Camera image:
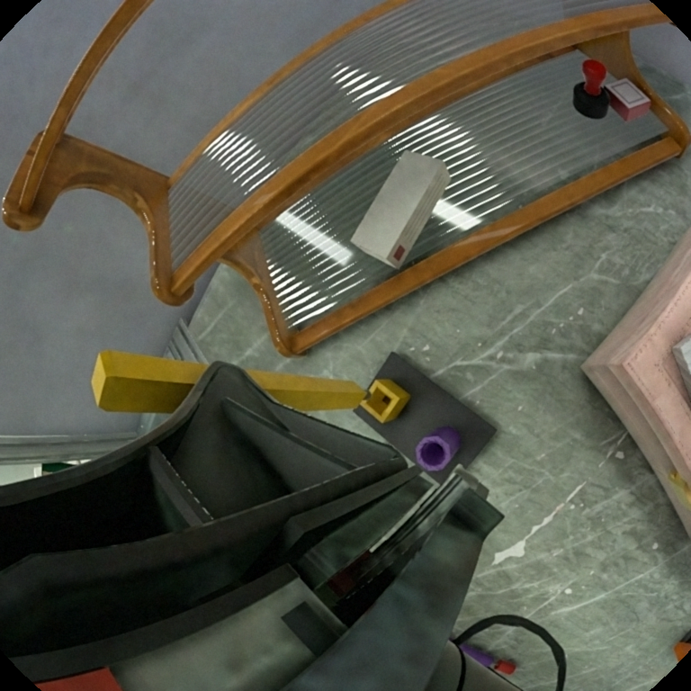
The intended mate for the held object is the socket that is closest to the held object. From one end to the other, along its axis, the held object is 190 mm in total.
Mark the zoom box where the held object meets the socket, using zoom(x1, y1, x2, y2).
zoom(320, 360, 420, 460)
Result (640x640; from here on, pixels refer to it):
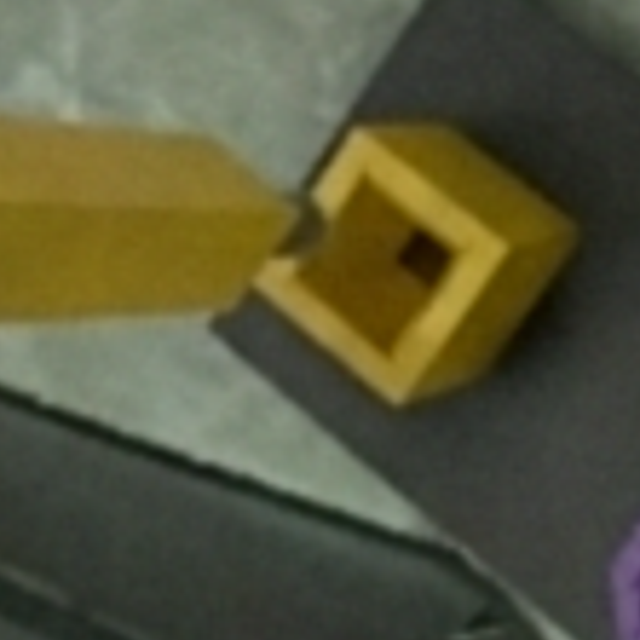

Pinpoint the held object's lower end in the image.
[306, 225]

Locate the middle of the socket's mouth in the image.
[377, 266]

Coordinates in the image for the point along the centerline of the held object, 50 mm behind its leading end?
[88, 221]

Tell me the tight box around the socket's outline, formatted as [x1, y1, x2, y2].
[294, 175, 463, 357]

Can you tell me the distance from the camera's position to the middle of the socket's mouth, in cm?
26.3 cm

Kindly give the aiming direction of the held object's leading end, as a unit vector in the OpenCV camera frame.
[0.49, 0.14, 0.86]

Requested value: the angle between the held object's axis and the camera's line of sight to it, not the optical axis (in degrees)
25°

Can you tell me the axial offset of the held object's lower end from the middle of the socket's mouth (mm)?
21.7 mm

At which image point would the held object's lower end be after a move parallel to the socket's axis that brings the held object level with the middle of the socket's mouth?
[379, 215]

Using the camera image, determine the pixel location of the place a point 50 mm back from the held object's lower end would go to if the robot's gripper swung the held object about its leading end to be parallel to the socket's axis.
[86, 253]

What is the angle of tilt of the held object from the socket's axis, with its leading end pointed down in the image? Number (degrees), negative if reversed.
4

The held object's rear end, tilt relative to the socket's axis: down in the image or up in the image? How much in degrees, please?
Up, 4°

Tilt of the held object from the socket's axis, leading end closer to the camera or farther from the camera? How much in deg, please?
Farther, 1°

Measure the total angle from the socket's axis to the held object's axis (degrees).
4°
